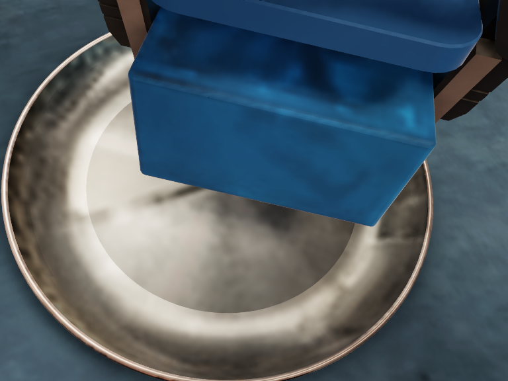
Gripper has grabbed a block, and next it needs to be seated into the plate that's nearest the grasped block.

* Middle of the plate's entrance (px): (230, 158)
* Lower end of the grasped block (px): (275, 114)
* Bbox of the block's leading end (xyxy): [138, 25, 381, 229]
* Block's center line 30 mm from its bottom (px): (297, 31)
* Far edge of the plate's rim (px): (263, 18)
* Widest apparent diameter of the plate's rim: 421 px
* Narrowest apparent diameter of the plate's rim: 362 px
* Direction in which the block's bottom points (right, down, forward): [-0.13, 0.53, 0.83]
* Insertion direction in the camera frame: [-0.13, 0.47, 0.87]
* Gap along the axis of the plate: 18.8 mm
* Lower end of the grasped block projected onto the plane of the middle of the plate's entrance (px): (266, 149)
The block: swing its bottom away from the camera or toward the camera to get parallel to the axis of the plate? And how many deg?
Away, 4 deg
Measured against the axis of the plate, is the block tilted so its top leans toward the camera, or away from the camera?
Away
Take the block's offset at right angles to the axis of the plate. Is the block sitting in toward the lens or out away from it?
out
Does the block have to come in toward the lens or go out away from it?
in
